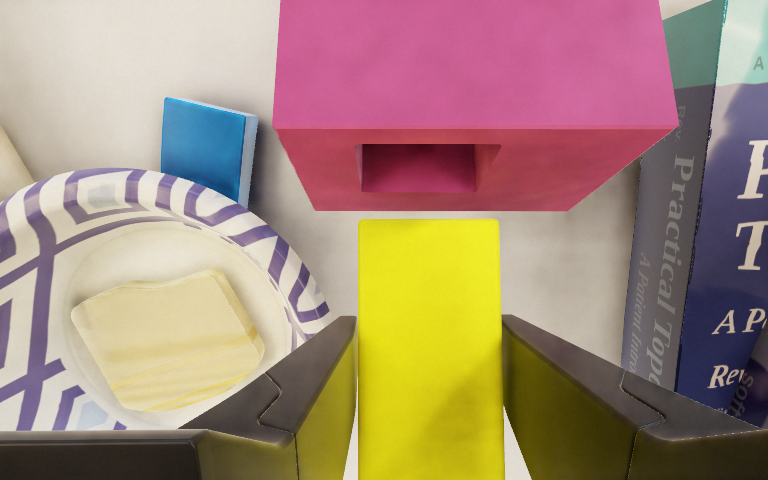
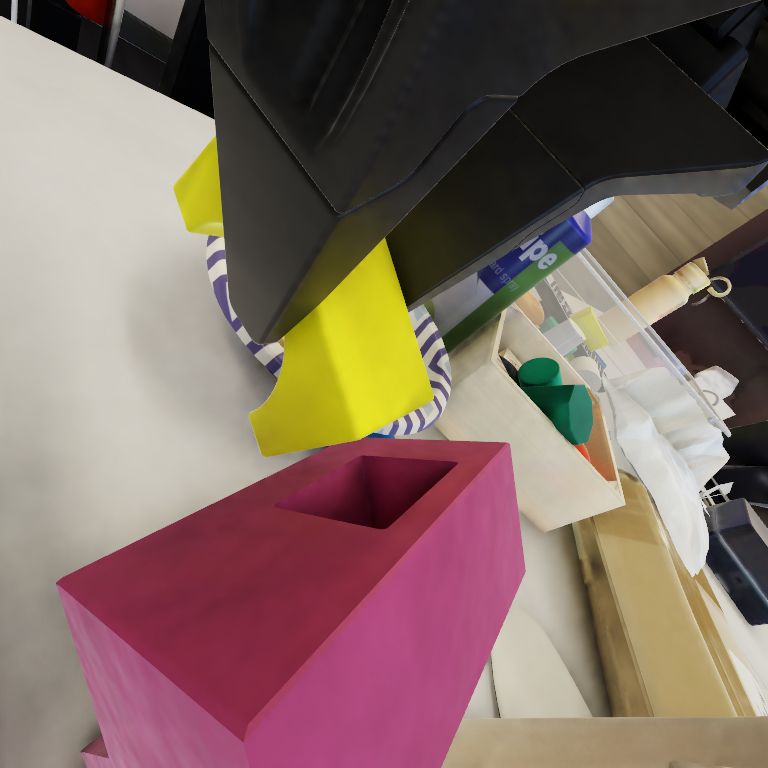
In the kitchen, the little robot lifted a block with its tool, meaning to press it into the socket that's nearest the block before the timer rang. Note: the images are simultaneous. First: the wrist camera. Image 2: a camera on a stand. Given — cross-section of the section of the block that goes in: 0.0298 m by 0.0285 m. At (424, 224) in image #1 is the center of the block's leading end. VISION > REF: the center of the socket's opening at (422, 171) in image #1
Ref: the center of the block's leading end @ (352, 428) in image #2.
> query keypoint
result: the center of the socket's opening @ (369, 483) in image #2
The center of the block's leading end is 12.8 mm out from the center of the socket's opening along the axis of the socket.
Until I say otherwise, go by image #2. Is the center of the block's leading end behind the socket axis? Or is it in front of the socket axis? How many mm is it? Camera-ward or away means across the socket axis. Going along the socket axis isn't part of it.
1.0 mm behind
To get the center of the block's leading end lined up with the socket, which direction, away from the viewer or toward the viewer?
Toward
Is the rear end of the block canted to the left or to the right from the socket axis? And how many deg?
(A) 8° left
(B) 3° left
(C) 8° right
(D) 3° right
A
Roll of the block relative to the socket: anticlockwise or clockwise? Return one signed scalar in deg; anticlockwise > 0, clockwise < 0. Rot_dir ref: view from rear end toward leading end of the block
1
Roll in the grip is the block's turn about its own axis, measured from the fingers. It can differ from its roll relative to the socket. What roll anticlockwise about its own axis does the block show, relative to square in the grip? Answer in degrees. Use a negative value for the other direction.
1
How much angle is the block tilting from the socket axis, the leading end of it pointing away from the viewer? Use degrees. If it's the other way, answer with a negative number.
-6
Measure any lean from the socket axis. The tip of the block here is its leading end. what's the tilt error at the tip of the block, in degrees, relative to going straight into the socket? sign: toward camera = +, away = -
+6°
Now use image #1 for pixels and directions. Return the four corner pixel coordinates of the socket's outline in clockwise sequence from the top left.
(353, 143), (503, 144), (475, 192), (361, 192)
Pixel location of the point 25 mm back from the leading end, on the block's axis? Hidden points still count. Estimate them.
(425, 331)
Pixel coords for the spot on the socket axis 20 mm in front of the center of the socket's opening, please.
(424, 252)
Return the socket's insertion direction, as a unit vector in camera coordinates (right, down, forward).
[0.00, -0.97, 0.24]
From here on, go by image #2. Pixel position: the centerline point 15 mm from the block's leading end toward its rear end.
(332, 363)
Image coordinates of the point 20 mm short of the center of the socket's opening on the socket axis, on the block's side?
(354, 396)
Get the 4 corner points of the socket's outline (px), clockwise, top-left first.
(271, 506), (360, 455), (459, 462), (384, 530)
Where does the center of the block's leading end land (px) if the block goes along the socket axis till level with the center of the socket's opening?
(362, 482)
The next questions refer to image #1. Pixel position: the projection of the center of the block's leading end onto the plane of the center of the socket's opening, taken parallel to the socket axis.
(423, 174)
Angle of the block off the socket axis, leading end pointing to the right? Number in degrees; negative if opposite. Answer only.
1
